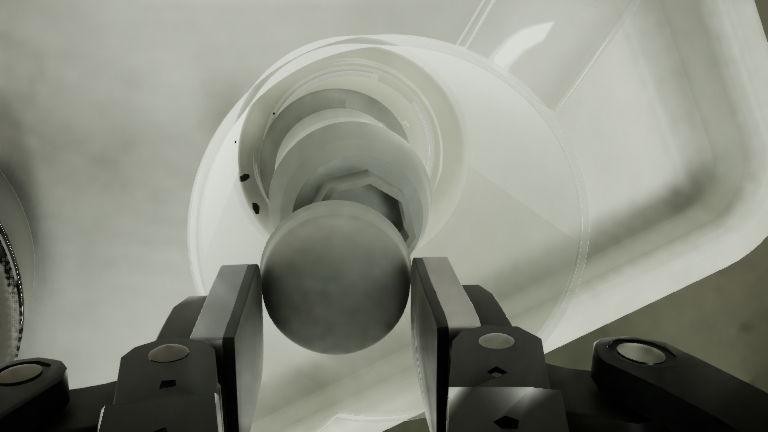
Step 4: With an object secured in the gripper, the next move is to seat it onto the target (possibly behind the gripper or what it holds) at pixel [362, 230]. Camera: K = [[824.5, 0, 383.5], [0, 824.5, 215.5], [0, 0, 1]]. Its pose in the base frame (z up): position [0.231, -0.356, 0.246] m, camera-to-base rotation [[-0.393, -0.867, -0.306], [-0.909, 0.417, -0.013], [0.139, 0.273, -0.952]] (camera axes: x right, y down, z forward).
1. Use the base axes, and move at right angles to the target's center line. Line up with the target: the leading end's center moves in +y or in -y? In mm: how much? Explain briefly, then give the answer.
Move right ≈ 7.8 mm, along [-0.13, -0.99, 0.00]
Move away from the camera ≈ -1.2 mm, along [-0.99, 0.13, 0.00]
y: 7.8 × -0.99 + -1.2 × 0.13 = -7.9 mm
=> 7.9 mm -y

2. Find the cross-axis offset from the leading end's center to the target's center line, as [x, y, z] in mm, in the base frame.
[0.2, -7.9, 0.0]

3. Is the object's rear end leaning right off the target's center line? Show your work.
Leading end at (336, 273)
10 mm back along its center line: (336, 291)
If it were straight, that would be at (340, 292)
The difference has a component of 4.2 px left
At about 5.43 px/mm, that's 4.2 / 5.43 = 0.8 mm
Its rear end leans asin(0.8 / 10) = 5° that way, so its leading end points right
=> no

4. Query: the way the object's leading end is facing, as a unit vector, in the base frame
[-0.05, -0.07, -1.00]

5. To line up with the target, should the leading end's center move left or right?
right

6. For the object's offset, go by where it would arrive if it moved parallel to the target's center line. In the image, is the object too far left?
Yes

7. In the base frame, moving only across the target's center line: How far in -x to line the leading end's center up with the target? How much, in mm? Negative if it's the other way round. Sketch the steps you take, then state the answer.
Move right ≈ 7.8 mm, along [-0.13, -0.99, 0.00]
Move away from the camera ≈ -1.2 mm, along [-0.99, 0.13, 0.00]
x: 7.8 × -0.13 + -1.2 × -0.99 = 0.2 mm
=> -0.2

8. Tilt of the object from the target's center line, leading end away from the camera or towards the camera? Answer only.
away

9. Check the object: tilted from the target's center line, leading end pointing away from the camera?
yes

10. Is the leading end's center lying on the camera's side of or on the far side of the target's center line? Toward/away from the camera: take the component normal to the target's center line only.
far side
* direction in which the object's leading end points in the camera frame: [-0.05, -0.26, 0.96]
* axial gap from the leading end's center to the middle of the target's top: 17.2 mm
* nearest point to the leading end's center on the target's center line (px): (372, 255)
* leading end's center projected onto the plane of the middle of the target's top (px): (329, 246)
